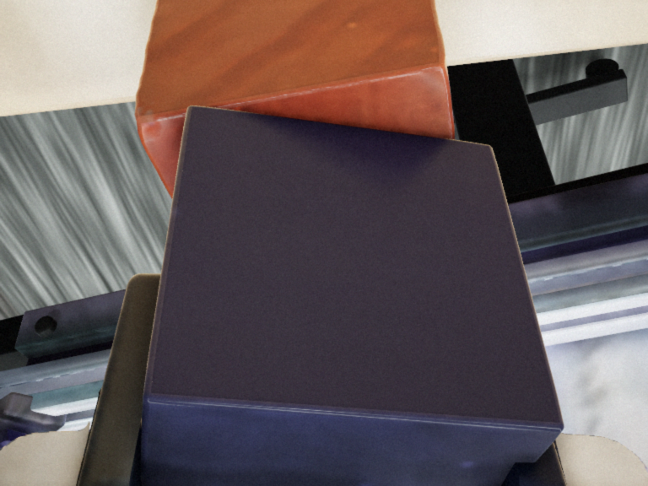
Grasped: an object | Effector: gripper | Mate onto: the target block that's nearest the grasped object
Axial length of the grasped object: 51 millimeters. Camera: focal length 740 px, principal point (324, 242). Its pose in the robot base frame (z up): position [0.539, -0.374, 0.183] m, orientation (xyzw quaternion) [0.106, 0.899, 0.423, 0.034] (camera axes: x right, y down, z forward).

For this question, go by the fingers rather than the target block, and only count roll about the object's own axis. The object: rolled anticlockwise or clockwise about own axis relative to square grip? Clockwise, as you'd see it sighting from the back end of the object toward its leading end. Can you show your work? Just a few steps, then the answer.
Across its leading end, its midline runs from (179, 212) to (445, 242)
Square in the fingers, that would run from (179, 224) to (450, 231)
So it's rolled about 7° clockwise
Answer: clockwise
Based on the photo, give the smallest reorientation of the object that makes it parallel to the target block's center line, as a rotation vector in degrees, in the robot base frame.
[-1, 0, 0]
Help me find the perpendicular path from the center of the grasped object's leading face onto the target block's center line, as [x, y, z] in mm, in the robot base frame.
[-1.6, -4.9, 0.0]
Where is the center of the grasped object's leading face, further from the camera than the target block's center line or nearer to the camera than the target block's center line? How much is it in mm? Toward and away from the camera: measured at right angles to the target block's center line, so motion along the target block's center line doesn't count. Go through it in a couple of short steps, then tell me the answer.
Leading end at (316, 227), target block at (318, 204)
Gap along the axis ≈ 0.9 mm
Pushed straight on, it lands at (316, 224)
Its miss has a component of 19.1 px further from the camera
Scale that way ≈ 3.73 px/mm
Offset = 19.1 / 3.73 = 5.1 mm
Answer: further, 5.1 mm
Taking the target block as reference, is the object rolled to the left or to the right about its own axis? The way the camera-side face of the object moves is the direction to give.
right
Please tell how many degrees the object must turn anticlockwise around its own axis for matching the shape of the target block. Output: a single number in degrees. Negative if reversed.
+24
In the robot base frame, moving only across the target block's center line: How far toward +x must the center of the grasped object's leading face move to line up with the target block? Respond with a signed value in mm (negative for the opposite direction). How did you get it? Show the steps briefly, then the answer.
Move to the right ≈ 0.5 mm, along [-0.98, 0.21, 0.00]
Move further from the camera ≈ -5.1 mm, along [0.21, 0.98, 0.00]
x: 0.5 × -0.98 + -5.1 × 0.21 = -1.6 mm
Answer: -1.6
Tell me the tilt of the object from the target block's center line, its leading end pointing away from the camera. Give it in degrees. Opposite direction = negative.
+1
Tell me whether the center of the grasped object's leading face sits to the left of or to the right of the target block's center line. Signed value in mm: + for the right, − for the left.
-0.5
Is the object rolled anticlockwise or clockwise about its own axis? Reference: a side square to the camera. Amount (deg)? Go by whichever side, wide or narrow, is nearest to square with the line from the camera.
clockwise, 11 deg
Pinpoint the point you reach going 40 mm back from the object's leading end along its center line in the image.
(321, 430)
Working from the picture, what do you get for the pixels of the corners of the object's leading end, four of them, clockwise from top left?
(186, 100), (493, 142), (409, 318), (173, 296)
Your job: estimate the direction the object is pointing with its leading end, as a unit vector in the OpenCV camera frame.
[-0.02, -0.75, 0.66]
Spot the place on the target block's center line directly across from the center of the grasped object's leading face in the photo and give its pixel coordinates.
(318, 208)
